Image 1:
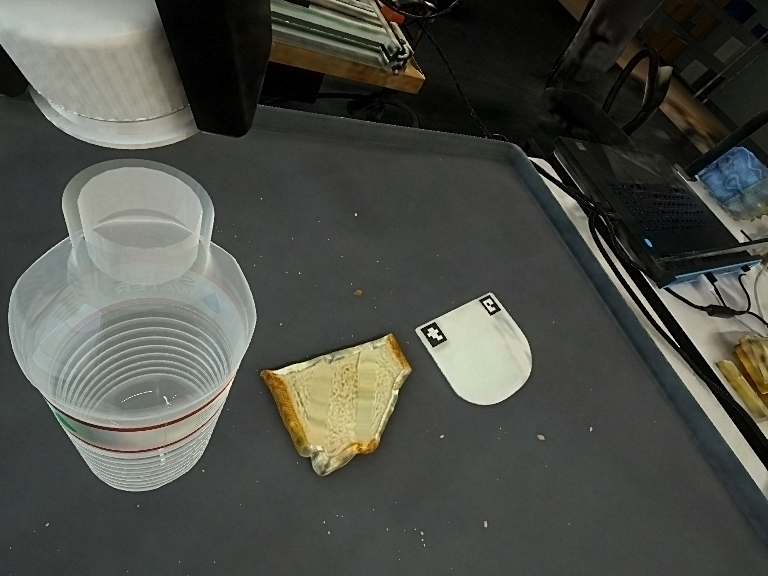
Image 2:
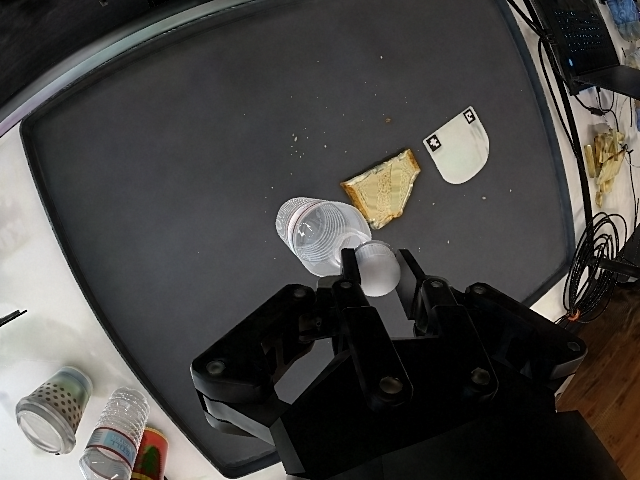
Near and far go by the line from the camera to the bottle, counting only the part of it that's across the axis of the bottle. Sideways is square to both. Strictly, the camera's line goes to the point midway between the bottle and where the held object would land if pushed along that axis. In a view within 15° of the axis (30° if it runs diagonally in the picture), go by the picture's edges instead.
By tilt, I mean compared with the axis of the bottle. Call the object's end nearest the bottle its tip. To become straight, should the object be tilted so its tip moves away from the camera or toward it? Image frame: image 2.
It should be tilted so its tip moves toward the camera.
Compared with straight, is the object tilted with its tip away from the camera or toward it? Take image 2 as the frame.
It's tilted with its tip away from the camera.
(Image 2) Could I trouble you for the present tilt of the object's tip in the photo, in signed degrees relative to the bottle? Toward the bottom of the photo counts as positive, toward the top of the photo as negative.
-18°
